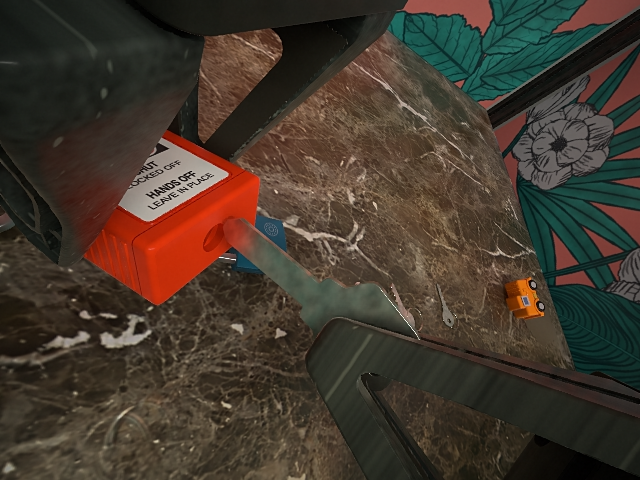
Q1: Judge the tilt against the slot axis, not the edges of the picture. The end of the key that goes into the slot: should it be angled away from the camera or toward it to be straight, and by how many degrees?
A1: Away from the camera, 3°

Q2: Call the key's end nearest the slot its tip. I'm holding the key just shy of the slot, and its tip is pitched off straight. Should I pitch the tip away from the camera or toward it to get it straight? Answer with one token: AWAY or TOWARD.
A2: AWAY

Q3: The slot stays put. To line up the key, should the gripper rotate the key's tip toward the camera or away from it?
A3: Rotate the tip 3° away from the camera.

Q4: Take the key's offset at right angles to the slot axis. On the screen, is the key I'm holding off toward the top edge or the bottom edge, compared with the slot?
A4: top

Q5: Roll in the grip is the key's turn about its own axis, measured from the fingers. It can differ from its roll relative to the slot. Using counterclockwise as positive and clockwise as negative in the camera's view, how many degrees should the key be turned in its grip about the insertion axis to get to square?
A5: -11°

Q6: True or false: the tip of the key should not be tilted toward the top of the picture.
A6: True

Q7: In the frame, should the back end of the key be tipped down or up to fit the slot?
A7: up

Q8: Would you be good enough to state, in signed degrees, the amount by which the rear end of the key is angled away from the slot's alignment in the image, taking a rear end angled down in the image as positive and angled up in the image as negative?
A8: +9°
